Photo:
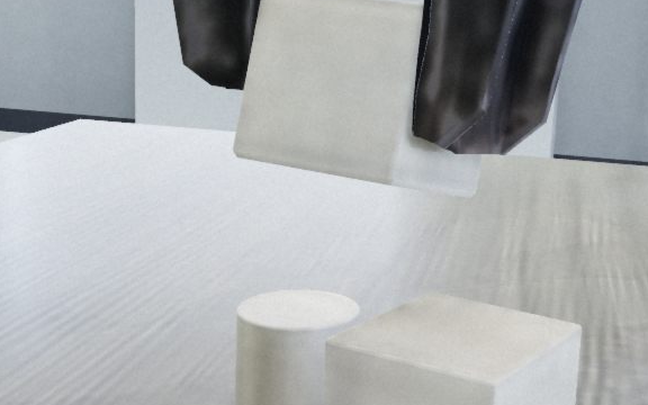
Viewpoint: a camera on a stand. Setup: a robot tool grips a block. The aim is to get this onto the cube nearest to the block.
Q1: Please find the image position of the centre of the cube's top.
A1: (459, 330)
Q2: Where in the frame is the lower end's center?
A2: (359, 178)
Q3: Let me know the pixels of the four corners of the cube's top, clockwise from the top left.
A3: (321, 337), (430, 289), (585, 323), (497, 381)
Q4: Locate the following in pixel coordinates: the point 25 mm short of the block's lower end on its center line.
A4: (386, 29)
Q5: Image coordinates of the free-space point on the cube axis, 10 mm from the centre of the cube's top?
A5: (463, 268)
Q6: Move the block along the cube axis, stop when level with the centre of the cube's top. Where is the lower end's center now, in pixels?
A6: (355, 294)
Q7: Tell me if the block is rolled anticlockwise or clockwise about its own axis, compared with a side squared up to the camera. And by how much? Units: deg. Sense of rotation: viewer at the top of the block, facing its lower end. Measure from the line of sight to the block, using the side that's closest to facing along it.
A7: Clockwise, 31°
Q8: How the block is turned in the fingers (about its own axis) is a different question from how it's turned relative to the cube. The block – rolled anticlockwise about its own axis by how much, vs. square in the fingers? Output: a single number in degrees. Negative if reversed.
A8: 1
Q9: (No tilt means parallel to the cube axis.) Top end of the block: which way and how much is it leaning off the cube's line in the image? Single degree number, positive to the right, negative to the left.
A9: 7°
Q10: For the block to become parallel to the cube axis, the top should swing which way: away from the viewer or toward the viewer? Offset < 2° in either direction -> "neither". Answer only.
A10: Toward
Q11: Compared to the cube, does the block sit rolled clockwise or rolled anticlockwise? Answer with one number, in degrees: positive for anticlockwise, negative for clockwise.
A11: 3
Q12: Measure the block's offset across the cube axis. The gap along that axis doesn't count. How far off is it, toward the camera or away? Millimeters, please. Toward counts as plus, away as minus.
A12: -16.7 mm
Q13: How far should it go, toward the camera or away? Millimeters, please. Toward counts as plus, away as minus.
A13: +16.7 mm
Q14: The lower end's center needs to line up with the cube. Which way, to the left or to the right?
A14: Right
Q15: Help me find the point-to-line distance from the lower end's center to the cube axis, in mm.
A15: 23.8 mm
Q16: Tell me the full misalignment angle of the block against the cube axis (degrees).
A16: 13°
